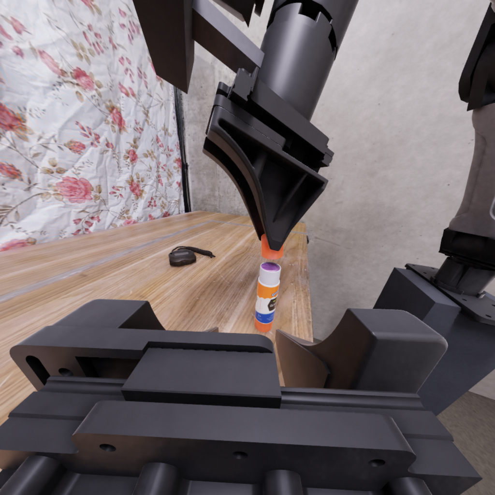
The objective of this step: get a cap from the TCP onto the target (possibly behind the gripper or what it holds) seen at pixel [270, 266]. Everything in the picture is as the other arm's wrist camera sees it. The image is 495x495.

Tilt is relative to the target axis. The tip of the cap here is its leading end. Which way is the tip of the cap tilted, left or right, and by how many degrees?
Right, 6 degrees
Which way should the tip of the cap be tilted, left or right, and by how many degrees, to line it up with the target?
Left, 6 degrees
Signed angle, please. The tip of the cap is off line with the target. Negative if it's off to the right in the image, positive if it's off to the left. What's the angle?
-6°
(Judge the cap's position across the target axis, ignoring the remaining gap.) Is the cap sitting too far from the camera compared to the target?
Yes
